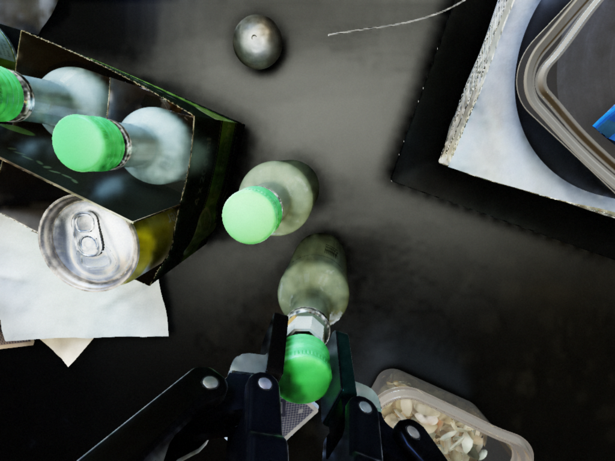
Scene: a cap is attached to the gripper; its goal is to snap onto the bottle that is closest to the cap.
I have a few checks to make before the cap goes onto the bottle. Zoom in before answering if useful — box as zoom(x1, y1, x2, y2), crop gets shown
zoom(270, 310, 370, 410)
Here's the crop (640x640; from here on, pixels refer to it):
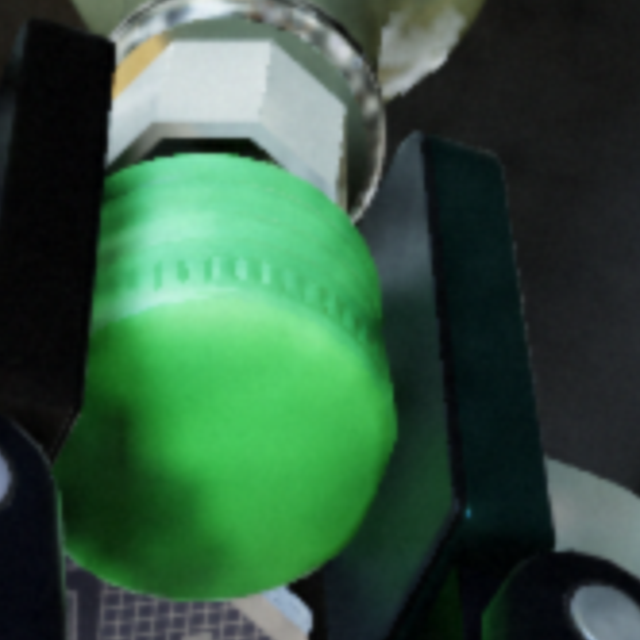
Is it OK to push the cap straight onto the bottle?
No. Tilt the cap's rear end 8.8 degrees left and 4.1 degrees to the near side, pivoting on its leading end. Then push it straight on.
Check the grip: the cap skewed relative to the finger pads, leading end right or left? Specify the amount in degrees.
0.3 degrees left
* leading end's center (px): (198, 295)
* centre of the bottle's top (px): (210, 237)
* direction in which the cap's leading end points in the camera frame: [-0.05, -0.30, 0.95]
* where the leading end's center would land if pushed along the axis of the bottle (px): (210, 236)
